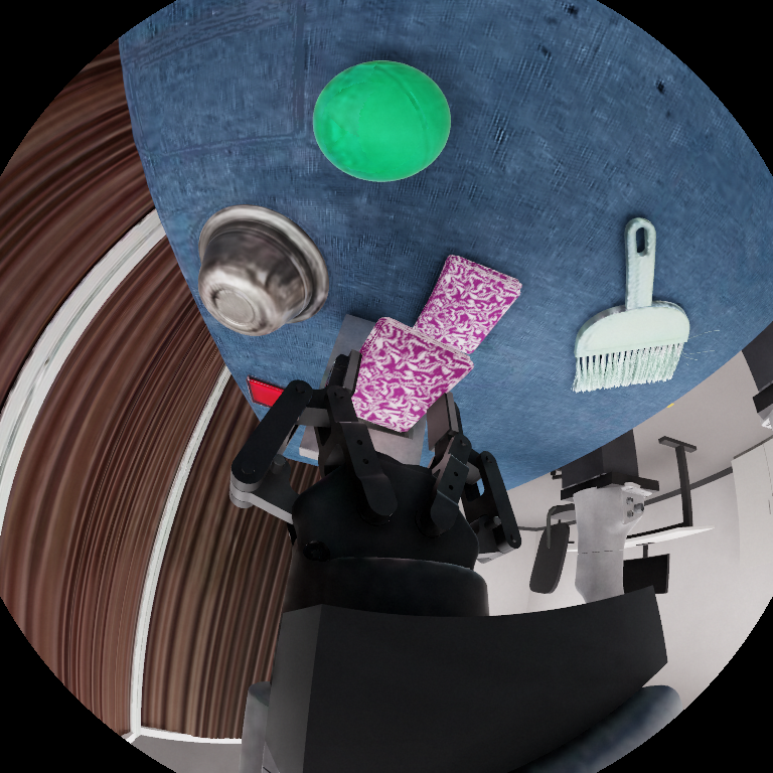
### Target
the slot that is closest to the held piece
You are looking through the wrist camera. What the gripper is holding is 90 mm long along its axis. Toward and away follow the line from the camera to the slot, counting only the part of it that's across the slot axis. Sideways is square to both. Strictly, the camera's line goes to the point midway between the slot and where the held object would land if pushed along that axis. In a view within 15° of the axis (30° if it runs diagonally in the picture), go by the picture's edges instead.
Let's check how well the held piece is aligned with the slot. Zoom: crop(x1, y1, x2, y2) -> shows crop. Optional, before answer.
crop(290, 280, 500, 490)
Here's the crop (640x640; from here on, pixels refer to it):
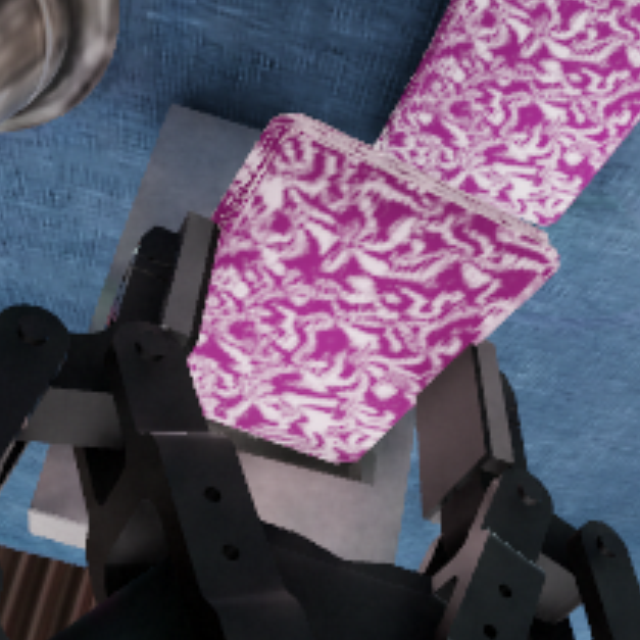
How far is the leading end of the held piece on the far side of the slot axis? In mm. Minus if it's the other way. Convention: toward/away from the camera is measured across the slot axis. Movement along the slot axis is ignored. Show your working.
Leading end at (235, 420), slot at (242, 433)
Gap along the axis ≈ 4.2 mm
Pushed straight in, it lands at (231, 426)
Its miss has a component of 1.2 px away from the camera
Scale that way ≈ 3.66 px/mm
Offset = 1.2 / 3.66 = 0.3 mm
Final answer: 0.3
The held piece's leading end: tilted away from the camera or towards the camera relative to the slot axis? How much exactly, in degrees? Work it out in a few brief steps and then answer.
Leading end at (235, 420)
50 mm back along its center line: (330, 306)
If it were straight, that would be at (284, 327)
The difference has a component of 45.3 px away from the camera
At about 4.19 px/mm, that's 45.3 / 4.19 = 10.8 mm
Its tail end leans asin(10.8 / 50) = 12° that way, so its leading end points towards the camera
Final answer: Towards, 12 degrees
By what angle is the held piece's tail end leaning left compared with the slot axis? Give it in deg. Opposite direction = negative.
-7
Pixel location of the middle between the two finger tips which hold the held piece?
(325, 316)
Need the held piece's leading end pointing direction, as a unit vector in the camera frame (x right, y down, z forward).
[-0.44, 0.55, 0.71]
